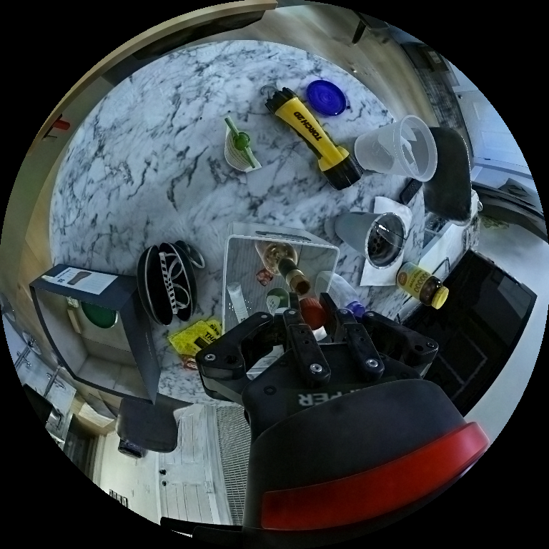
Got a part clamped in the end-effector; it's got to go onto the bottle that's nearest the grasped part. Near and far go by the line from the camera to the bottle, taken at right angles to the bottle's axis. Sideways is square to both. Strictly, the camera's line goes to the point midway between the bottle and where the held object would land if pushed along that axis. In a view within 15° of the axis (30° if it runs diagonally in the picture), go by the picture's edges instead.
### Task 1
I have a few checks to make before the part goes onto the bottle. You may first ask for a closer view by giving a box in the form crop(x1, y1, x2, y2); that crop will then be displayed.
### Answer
crop(260, 250, 360, 350)
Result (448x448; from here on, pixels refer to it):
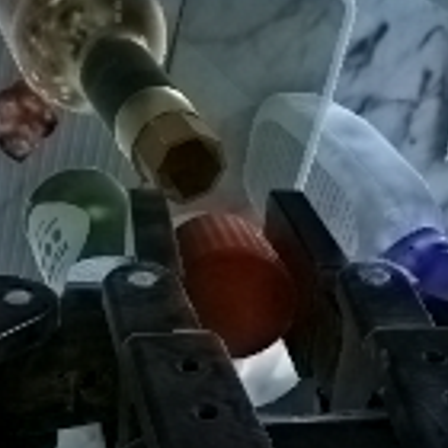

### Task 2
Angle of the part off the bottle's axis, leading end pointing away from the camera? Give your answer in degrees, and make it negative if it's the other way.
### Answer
+16

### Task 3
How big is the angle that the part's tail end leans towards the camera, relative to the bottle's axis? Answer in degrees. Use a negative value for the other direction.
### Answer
+16

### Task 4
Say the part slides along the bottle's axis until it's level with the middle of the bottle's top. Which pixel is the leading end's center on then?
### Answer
[161, 185]

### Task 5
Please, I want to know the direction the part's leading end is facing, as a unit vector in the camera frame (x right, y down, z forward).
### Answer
[-0.01, -0.25, 0.97]

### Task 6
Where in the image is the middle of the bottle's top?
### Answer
[189, 169]

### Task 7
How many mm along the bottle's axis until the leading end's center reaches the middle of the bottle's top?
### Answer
32.1 mm

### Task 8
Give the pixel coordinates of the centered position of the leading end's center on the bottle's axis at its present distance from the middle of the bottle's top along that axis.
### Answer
[246, 247]

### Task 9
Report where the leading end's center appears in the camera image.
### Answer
[214, 265]

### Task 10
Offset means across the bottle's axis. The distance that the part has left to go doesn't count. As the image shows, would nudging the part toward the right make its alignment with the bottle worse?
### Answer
No

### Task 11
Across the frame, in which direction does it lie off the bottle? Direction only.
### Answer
left

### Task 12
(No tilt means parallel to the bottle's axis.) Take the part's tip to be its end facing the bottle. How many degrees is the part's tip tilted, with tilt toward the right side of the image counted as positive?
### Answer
4°

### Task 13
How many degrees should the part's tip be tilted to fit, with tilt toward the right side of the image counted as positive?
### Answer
-4°
